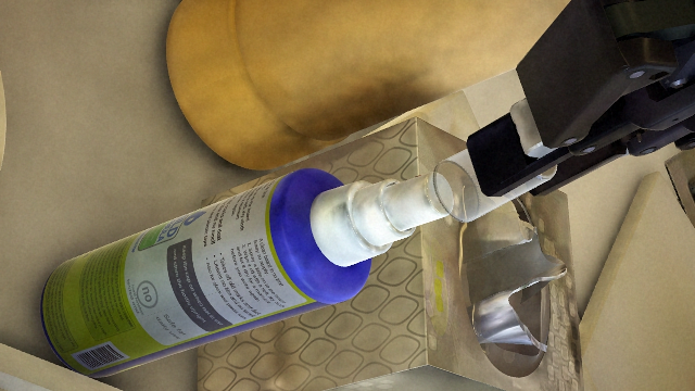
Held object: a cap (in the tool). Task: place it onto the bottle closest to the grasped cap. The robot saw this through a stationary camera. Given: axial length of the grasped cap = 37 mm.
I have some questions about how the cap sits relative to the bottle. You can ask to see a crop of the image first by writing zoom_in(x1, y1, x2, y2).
zoom_in(380, 130, 490, 240)
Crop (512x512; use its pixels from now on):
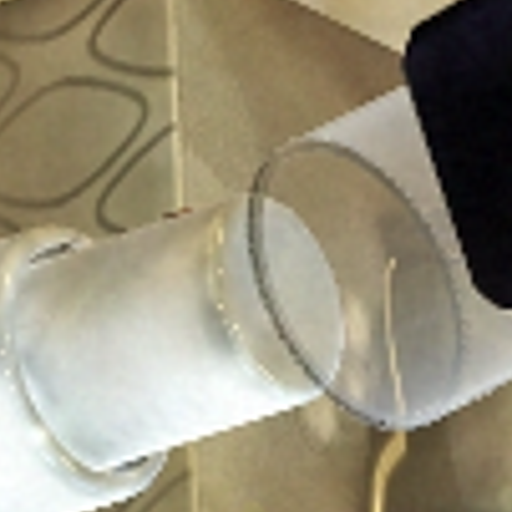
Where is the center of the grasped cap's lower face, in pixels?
(355, 284)
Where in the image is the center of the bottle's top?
(282, 294)
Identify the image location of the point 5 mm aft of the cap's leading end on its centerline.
(405, 258)
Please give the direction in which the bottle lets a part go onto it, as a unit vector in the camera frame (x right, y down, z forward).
[-0.75, 0.28, 0.60]
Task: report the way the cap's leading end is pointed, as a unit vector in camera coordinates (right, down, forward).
[-0.68, 0.37, 0.63]
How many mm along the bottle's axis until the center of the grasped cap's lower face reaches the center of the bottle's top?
3.9 mm
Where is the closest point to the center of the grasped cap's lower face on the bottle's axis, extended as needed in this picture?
(324, 279)
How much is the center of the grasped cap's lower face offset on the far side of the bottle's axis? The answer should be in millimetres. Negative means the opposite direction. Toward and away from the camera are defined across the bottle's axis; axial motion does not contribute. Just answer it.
+3.7
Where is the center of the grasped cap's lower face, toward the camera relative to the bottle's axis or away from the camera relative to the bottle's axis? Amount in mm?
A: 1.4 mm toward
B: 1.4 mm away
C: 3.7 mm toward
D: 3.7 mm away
D
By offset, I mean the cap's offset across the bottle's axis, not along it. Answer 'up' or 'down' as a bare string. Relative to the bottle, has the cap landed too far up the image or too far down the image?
down
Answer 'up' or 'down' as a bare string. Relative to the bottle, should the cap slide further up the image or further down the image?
up
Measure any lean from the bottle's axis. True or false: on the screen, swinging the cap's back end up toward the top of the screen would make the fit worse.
True
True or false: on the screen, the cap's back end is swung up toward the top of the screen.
True
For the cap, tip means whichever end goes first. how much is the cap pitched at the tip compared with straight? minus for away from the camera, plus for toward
-3°
